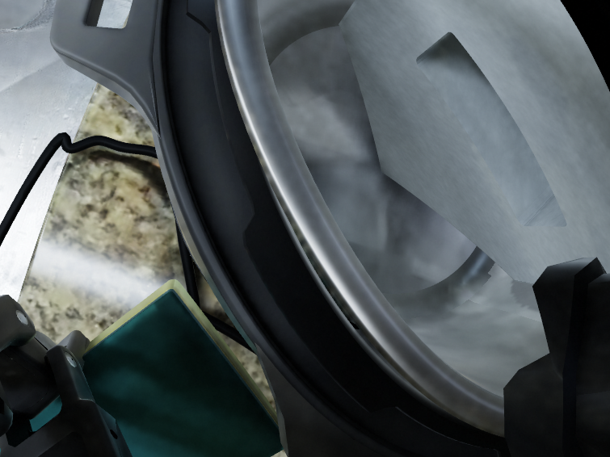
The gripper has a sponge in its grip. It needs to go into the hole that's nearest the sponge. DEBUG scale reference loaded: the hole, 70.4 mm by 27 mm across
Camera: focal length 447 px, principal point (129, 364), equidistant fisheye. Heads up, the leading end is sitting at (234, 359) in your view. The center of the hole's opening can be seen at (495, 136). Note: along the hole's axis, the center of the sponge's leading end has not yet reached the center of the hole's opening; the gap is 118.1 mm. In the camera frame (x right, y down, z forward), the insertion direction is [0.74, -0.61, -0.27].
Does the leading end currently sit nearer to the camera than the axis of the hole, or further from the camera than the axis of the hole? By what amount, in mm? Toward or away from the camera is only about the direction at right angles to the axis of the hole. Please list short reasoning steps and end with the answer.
Leading end at (234, 359), hole at (495, 136)
Gap along the axis ≈ 118.1 mm
Pushed straight in, it lands at (468, 161)
Its miss has a component of 36.8 px further from the camera
Scale that way ≈ 1.51 px/mm
Offset = 36.8 / 1.51 = 24.4 mm
Answer: Further, 24.4 mm
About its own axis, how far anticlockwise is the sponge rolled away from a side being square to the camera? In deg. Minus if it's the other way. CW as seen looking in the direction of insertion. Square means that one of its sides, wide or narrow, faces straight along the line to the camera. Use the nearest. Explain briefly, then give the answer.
Across its leading end, its midline runs from (172, 281) to (285, 427)
Square to the camera, that would run from (178, 279) to (288, 441)
So it's rolled about 21° clockwise
Answer: -21
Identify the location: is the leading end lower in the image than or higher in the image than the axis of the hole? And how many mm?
Lower, 0.1 mm
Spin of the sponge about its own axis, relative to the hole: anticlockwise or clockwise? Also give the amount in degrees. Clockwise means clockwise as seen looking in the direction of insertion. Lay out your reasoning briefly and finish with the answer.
Across its leading end, its midline runs from (172, 281) to (285, 427)
Matched to the hole, that would run from (173, 279) to (286, 431)
So it's rolled about 5° clockwise
Answer: Clockwise, 5 degrees
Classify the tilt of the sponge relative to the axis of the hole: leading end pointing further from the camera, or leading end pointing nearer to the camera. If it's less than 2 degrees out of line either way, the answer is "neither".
Nearer
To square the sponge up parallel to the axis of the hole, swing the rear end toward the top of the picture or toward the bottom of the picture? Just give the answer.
Down
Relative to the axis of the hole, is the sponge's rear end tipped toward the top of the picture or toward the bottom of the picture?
Up
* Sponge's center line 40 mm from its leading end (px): (144, 419)
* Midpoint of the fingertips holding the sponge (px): (126, 412)
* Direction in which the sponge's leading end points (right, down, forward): [0.76, -0.56, -0.34]
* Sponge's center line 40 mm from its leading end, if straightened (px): (146, 426)
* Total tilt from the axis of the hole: 5 degrees
